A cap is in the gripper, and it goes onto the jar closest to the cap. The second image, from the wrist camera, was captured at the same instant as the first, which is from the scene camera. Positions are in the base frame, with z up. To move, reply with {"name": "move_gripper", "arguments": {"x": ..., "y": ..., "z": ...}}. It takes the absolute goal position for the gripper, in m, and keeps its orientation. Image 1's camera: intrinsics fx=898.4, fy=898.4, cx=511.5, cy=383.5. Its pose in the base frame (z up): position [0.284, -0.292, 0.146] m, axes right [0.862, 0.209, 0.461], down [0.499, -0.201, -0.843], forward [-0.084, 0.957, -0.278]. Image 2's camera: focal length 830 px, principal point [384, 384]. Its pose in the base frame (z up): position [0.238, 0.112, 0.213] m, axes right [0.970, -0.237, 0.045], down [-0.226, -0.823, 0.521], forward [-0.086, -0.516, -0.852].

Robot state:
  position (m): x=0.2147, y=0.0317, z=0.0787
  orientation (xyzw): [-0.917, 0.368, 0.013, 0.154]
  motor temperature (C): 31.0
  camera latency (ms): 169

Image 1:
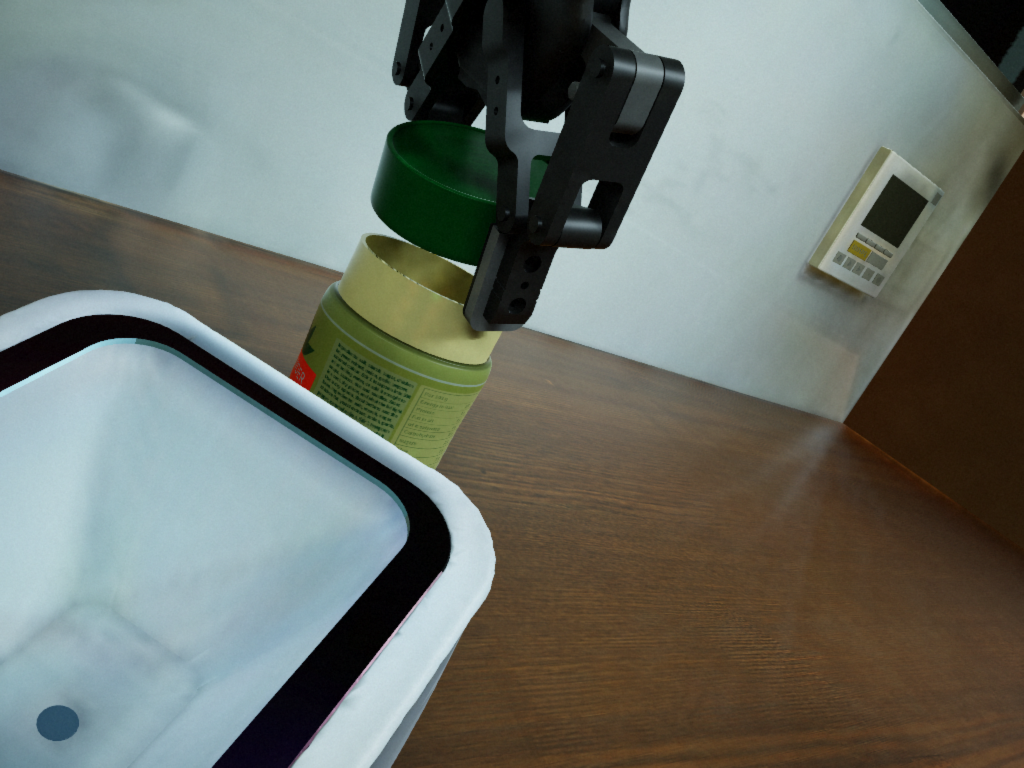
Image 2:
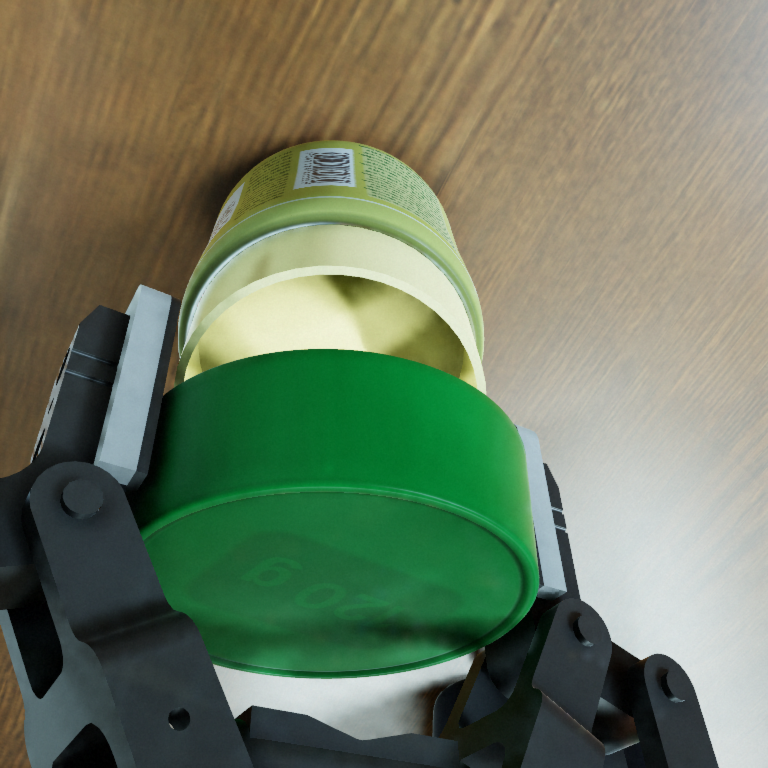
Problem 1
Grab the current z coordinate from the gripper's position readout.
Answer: 0.0787 m
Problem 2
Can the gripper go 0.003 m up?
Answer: {"name": "move_gripper", "arguments": {"x": 0.2147, "y": 0.0317, "z": 0.0817}}
